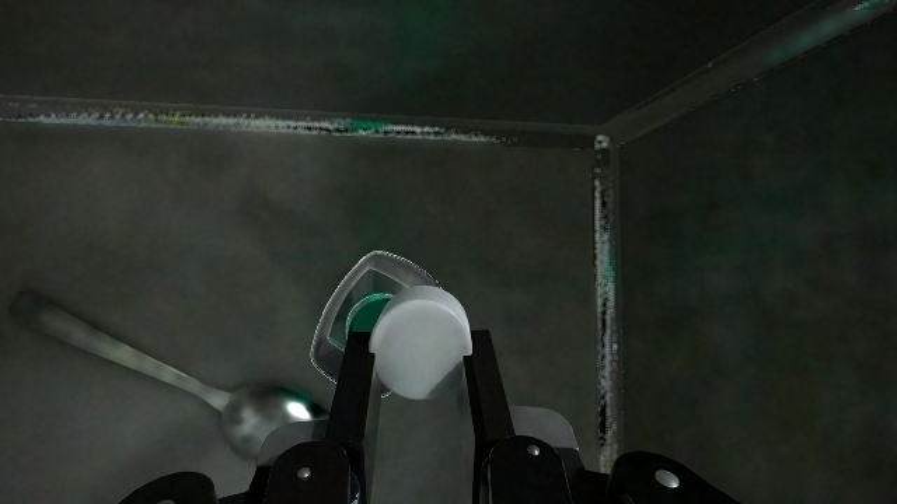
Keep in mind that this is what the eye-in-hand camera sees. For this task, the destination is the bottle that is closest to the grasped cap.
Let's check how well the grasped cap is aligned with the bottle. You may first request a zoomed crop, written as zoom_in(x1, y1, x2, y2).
zoom_in(300, 220, 510, 430)
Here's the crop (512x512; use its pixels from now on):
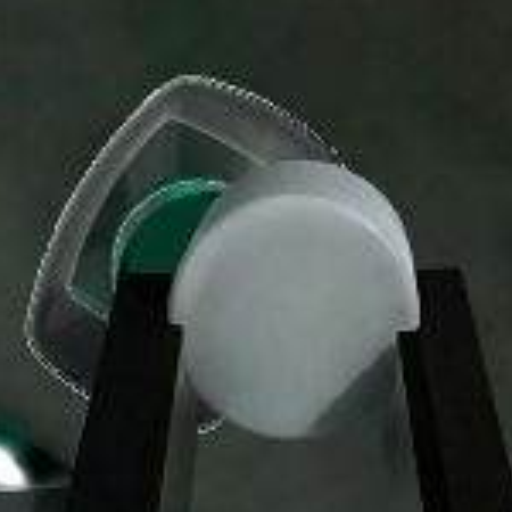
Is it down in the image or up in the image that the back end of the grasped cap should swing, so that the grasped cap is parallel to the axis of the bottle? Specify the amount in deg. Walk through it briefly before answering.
Leading end at (301, 268)
10 mm back along its center line: (297, 295)
If it were straight, that would be at (317, 281)
The difference has a component of 13.7 px down in the image
At about 10.3 px/mm, that's 13.7 / 10.3 = 1.3 mm
Its back end leans asin(1.3 / 10) = 7° that way, so its leading end points up in the image
Final answer: up, 7°
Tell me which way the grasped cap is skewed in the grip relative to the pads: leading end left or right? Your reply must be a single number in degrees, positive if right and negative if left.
2
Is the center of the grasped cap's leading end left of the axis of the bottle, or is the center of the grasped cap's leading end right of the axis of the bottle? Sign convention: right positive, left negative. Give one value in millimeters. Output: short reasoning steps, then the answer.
Leading end at (301, 268), bottle at (211, 284)
Gap along the axis ≈ 5.1 mm
Pushed straight on, it lands at (294, 263)
Its miss has a component of 82.6 px right
Scale that way ≈ 9.17 px/mm
Offset = 82.6 / 9.17 = 9.0 mm
Final answer: 9.0
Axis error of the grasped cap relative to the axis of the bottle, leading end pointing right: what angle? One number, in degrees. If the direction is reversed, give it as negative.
11
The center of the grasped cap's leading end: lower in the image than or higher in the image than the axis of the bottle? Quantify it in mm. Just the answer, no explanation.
higher, 2.1 mm
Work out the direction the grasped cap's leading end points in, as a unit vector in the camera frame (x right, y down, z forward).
[-0.01, -0.11, 0.99]
